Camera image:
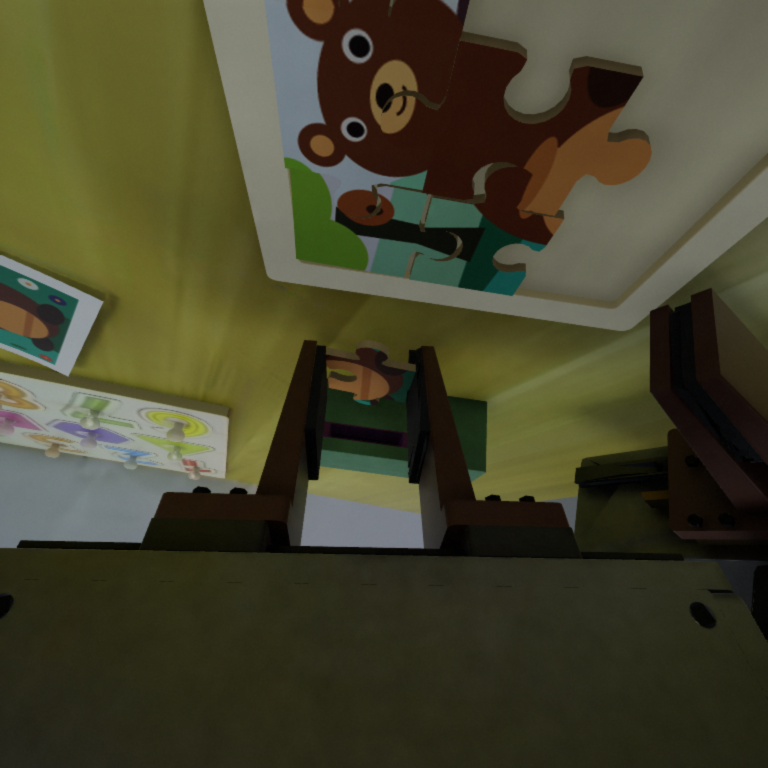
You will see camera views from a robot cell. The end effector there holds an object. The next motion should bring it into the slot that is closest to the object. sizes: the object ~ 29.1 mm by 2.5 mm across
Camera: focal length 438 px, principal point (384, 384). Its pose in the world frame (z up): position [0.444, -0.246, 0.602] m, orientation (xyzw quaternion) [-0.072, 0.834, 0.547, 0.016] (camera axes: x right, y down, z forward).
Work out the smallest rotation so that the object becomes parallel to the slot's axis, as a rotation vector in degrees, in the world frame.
[1, 0, -1]
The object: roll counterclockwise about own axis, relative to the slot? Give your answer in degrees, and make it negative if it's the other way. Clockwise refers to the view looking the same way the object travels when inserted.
-4
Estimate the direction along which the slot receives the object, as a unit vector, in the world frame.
[0.00, 1.00, 0.00]
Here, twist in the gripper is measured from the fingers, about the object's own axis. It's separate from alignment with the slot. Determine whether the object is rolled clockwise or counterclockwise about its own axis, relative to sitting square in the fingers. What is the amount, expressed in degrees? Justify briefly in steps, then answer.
Across its leading end, its midline runs from (357, 399) to (375, 403)
Square in the fingers, that would run from (356, 401) to (375, 401)
So it's rolled about 9° clockwise
=> 9 deg clockwise
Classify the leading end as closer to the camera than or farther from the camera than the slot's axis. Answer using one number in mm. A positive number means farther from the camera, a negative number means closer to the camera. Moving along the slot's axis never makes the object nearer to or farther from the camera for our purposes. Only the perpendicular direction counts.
7.2
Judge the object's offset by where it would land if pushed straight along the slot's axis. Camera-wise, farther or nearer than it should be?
Farther
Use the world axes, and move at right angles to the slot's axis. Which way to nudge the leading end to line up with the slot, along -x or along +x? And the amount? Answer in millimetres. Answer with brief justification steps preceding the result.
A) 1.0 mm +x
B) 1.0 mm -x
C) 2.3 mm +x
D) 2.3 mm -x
Move right ≈ 2.8 mm, along [-1.00, 0.00, 0.07]
Move farther from the camera ≈ -7.2 mm, along [-0.07, 0.00, -1.00]
x: 2.8 × -1.0 + -7.2 × -0.07 = -2.3 mm
=> D
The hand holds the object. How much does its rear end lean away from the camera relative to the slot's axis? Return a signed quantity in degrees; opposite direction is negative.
-1
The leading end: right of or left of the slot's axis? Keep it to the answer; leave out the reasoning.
left
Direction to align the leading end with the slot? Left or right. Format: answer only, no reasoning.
right
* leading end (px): (366, 401)
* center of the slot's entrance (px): (366, 434)
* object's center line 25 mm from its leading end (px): (369, 377)
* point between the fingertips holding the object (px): (367, 374)
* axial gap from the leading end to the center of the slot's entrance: 20.7 mm
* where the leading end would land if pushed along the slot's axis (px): (363, 418)
